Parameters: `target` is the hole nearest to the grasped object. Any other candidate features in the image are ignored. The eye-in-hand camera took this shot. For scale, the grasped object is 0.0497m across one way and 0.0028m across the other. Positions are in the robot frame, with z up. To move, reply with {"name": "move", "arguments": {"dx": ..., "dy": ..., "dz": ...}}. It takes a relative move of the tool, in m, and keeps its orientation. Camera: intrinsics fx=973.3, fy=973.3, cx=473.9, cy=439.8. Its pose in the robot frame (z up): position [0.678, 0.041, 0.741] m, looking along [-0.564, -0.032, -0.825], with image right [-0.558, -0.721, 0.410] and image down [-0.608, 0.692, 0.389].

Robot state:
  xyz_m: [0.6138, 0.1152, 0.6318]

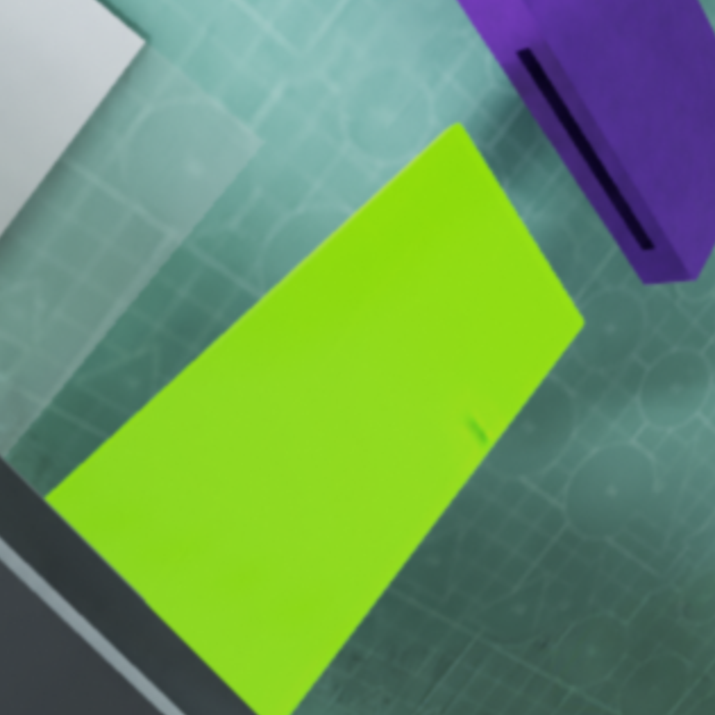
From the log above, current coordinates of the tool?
[0.6138, 0.1152, 0.6318]
